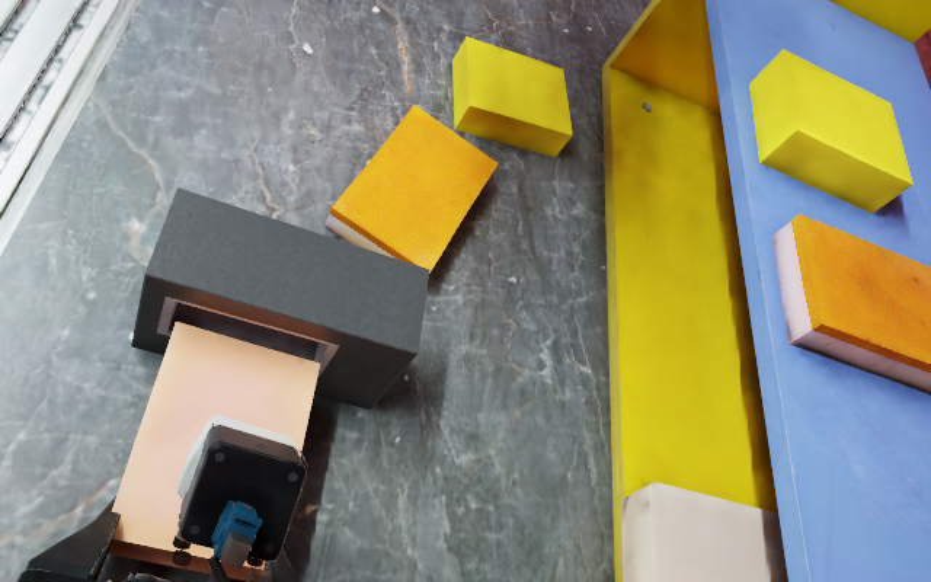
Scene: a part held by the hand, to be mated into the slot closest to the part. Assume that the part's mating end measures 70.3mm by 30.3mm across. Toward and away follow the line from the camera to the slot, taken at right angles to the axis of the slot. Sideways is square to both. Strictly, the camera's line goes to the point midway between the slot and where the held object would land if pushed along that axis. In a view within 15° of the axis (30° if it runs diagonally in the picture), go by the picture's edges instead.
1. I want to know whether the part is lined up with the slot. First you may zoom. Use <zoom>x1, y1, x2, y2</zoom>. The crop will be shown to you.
<zoom>80, 172, 490, 582</zoom>
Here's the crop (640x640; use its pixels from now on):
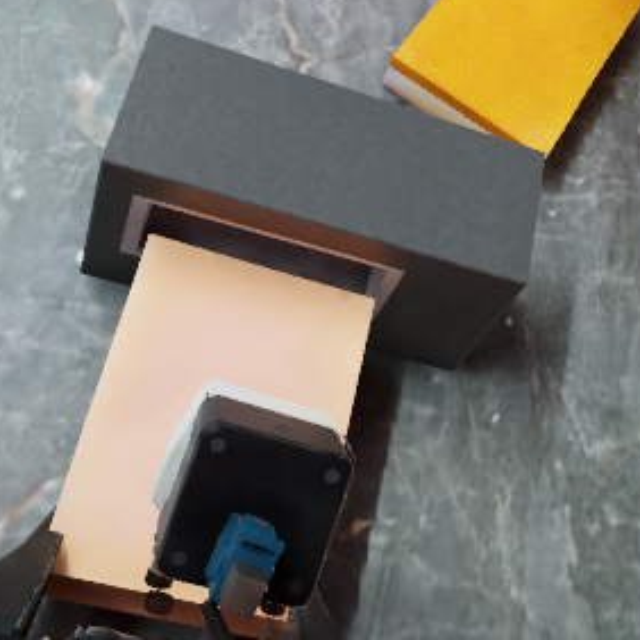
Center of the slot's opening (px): (261, 261)
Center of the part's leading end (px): (256, 285)
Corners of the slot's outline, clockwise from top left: (148, 201), (388, 270), (361, 314), (135, 252)
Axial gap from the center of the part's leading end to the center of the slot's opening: 3 mm
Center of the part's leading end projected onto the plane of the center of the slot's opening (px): (258, 276)
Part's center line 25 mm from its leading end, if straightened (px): (236, 356)
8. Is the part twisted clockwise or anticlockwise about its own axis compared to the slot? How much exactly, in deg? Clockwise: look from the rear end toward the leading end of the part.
0 degrees
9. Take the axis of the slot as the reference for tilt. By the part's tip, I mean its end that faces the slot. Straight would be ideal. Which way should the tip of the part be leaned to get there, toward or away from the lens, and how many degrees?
Away from the lens, 2°
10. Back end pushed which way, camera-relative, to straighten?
Toward the camera.
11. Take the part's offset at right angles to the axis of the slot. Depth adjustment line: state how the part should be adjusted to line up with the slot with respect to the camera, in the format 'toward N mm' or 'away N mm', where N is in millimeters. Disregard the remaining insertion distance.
toward 10 mm
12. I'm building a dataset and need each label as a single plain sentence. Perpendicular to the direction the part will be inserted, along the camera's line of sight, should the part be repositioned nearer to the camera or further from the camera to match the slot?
It should be repositioned nearer to the camera.
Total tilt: 2 degrees
